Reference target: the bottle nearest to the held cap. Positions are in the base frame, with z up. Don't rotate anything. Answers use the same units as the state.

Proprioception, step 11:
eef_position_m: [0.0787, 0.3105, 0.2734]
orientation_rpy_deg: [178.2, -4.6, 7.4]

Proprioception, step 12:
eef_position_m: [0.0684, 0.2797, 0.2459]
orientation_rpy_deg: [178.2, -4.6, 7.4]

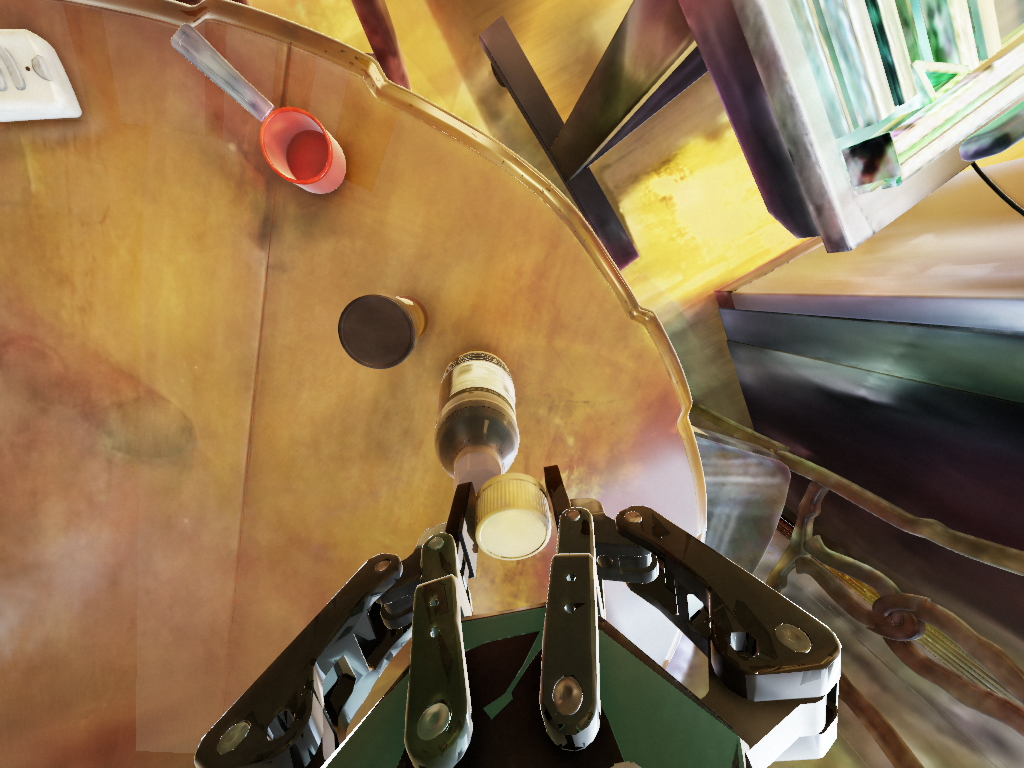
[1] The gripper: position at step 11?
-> [0.0787, 0.3105, 0.2734]
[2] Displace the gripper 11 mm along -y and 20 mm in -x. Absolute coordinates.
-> [0.0484, 0.2687, 0.2459]
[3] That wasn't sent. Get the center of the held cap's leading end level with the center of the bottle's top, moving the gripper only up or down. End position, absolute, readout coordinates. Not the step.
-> [0.0684, 0.2797, 0.2358]
